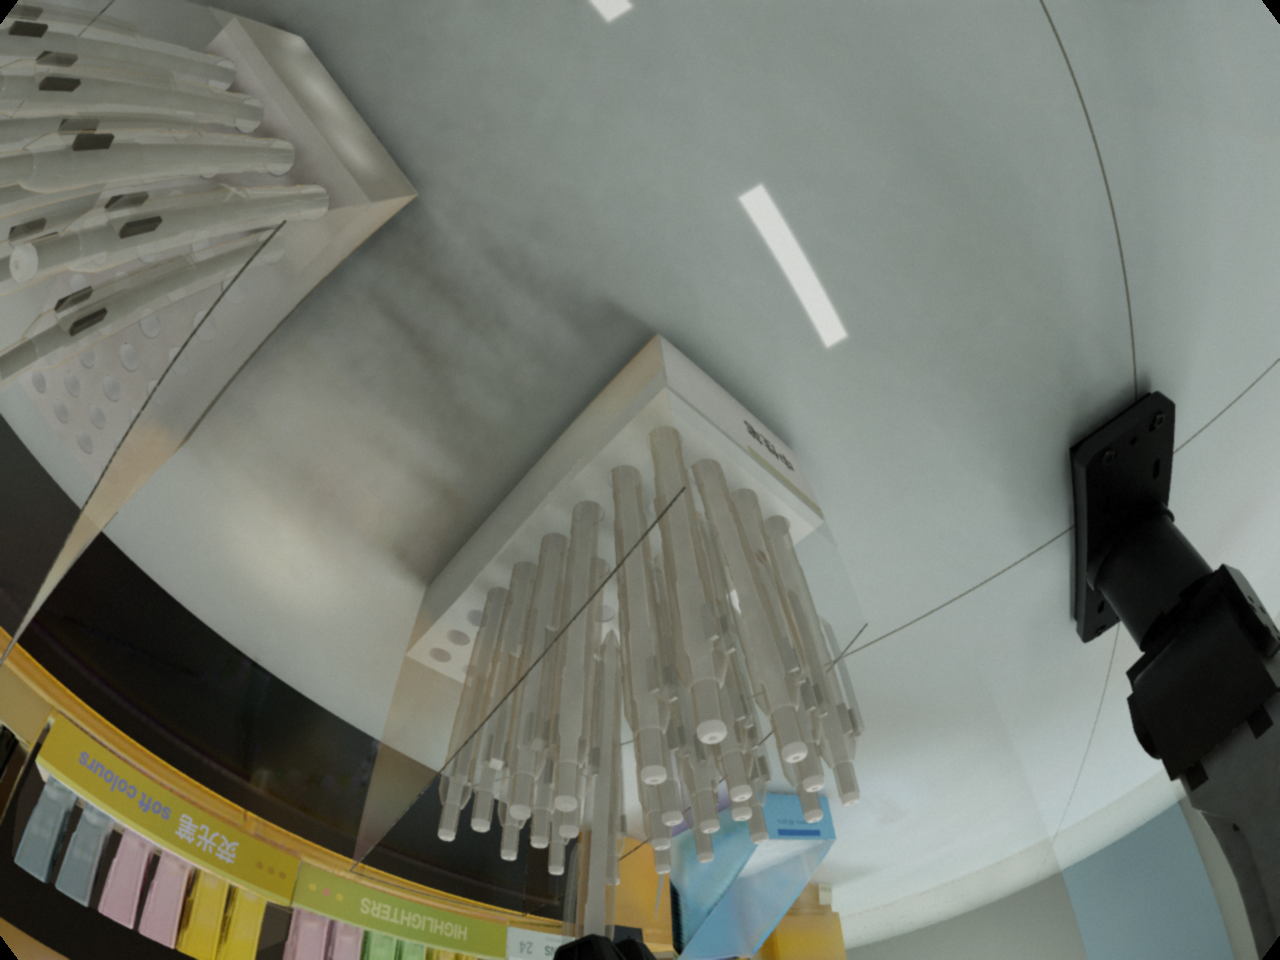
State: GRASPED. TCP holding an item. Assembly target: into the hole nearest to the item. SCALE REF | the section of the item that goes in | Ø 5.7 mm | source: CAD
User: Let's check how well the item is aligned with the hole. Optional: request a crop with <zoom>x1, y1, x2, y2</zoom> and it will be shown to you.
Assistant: <zoom>540, 560, 690, 710</zoom>
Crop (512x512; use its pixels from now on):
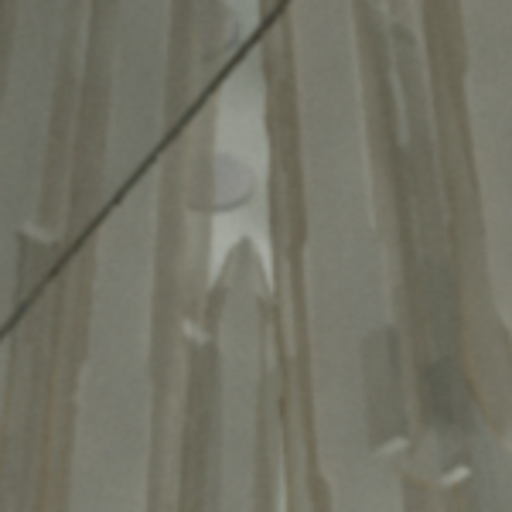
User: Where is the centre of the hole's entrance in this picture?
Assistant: (209, 183)
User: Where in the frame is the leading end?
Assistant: (245, 236)
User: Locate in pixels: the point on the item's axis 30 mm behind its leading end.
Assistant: (231, 454)
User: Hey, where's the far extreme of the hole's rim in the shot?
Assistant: (209, 211)
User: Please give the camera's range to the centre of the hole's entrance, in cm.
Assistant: 20.8 cm
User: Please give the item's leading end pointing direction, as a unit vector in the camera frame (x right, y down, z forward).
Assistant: [0.01, -0.47, 0.88]
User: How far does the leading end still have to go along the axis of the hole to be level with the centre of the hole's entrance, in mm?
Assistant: 11.0 mm
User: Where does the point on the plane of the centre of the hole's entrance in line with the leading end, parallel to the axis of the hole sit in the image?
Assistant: (246, 158)
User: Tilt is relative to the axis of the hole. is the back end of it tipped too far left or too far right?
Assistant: left
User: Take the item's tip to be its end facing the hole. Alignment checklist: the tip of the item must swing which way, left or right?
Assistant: left
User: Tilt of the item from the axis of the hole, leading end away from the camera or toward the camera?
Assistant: Away
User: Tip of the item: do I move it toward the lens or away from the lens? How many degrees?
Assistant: Toward the lens, 7°
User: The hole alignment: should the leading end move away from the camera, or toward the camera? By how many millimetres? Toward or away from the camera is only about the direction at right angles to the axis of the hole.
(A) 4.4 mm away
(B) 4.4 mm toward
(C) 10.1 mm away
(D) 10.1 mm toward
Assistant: A
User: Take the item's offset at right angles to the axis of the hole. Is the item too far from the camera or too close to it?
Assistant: Too close to the camera, by 4.4 mm.
